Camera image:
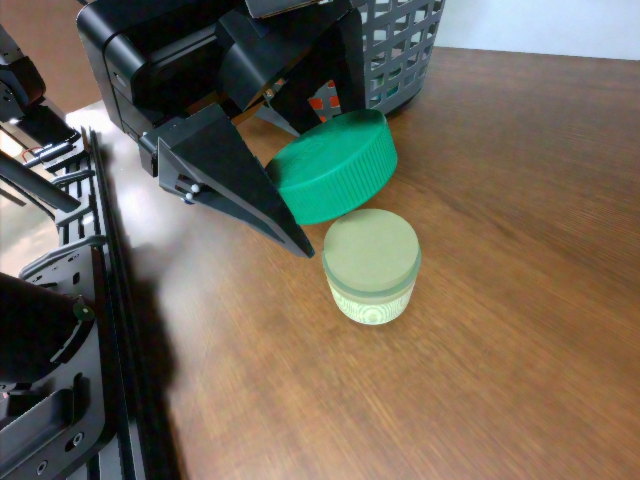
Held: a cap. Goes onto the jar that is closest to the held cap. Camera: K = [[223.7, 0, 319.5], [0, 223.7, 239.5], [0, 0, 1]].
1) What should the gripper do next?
Swing the cap's rear end 16° right and 10° toward the camera, pivoting on its bottom. Move the cap 17.0 mm right and 11.4 mm toward the camera. Then slide it straight on.
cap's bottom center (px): [332, 180]
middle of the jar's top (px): [368, 242]
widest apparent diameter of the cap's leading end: 131 px
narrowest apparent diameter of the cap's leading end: 59 px
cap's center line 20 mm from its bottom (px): [315, 145]
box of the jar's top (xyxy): [323, 208, 418, 284]
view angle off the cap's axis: 64°
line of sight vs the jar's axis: 36°
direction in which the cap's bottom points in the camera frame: [0.44, 0.66, 0.61]
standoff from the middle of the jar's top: 44.0 mm
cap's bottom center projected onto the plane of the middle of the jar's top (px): [341, 231]
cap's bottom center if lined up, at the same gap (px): [367, 190]
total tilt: 19°
